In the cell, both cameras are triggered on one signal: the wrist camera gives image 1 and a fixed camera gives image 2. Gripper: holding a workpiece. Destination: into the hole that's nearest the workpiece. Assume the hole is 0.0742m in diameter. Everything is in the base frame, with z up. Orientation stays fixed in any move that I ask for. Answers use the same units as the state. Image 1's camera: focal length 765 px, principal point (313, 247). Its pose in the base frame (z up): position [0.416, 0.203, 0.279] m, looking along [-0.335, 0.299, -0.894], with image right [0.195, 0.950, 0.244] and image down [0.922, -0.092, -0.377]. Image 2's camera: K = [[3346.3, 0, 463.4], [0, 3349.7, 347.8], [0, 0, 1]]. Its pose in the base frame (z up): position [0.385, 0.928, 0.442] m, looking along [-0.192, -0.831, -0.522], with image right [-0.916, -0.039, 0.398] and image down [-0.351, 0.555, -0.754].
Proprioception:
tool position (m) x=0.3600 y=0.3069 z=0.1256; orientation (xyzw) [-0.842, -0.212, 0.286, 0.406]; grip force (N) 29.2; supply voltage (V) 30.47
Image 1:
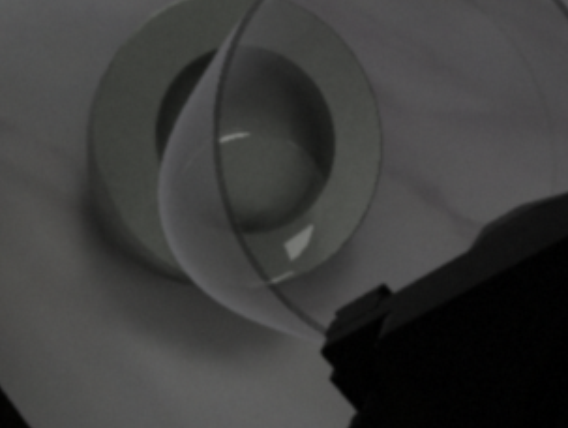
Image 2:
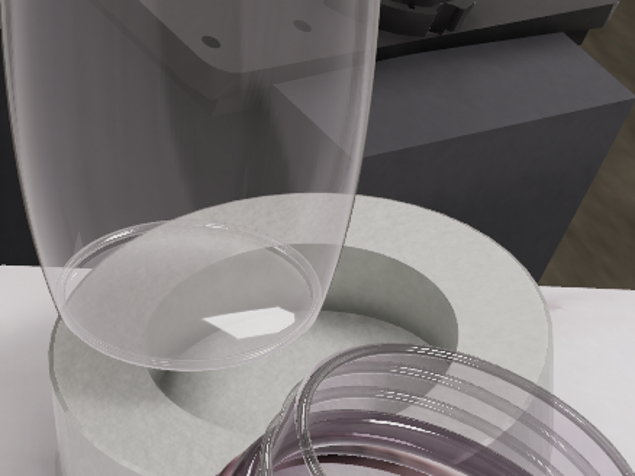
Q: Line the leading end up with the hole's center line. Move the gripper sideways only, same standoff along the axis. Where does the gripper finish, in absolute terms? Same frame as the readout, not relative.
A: x=0.3359 y=0.3110 z=0.1362
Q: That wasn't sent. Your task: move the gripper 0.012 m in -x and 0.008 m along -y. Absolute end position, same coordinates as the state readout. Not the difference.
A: x=0.3480 y=0.2989 z=0.1256
